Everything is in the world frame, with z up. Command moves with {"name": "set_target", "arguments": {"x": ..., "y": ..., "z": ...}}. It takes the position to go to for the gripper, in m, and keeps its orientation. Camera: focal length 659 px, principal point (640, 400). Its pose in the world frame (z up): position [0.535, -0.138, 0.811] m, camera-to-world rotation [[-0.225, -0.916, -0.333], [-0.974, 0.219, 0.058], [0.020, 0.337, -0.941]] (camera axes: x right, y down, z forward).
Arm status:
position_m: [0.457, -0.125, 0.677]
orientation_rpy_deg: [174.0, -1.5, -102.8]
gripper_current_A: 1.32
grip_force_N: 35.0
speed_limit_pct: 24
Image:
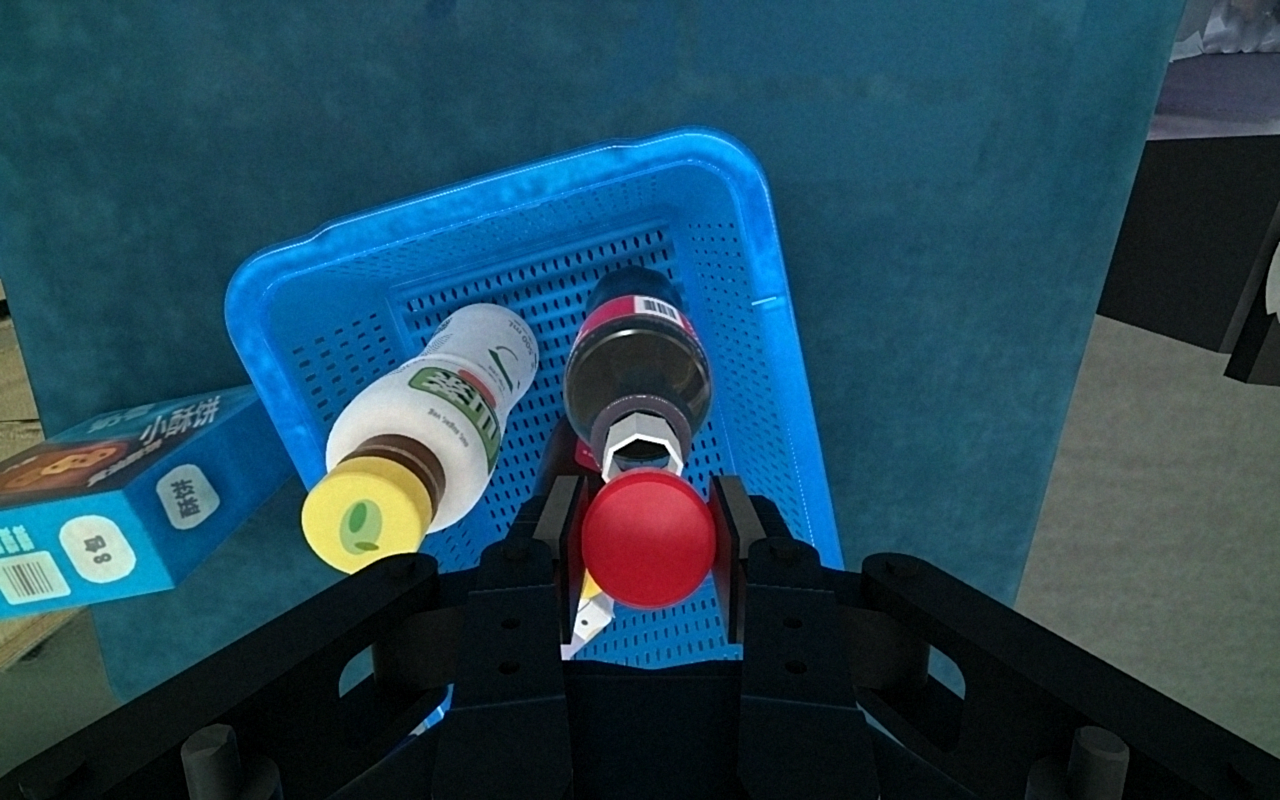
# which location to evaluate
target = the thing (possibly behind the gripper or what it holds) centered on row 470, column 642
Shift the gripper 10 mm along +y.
{"name": "set_target", "arguments": {"x": 0.457, "y": -0.115, "z": 0.677}}
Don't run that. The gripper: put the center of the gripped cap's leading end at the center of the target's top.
{"name": "set_target", "arguments": {"x": 0.454, "y": -0.124, "z": 0.639}}
